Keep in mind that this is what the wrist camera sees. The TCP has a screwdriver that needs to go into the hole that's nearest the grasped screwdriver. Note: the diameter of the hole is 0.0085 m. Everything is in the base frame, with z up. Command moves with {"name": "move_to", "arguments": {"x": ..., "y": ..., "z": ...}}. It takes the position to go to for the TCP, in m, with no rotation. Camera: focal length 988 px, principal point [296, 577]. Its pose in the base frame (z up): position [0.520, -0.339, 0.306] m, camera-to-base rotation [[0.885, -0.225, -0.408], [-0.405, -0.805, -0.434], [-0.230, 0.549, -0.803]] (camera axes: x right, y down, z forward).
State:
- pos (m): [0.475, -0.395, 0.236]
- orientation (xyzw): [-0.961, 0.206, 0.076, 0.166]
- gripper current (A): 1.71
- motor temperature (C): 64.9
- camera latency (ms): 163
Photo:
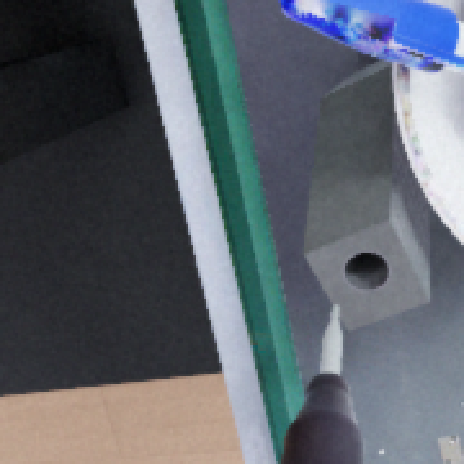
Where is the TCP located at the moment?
[0.475, -0.395, 0.236]
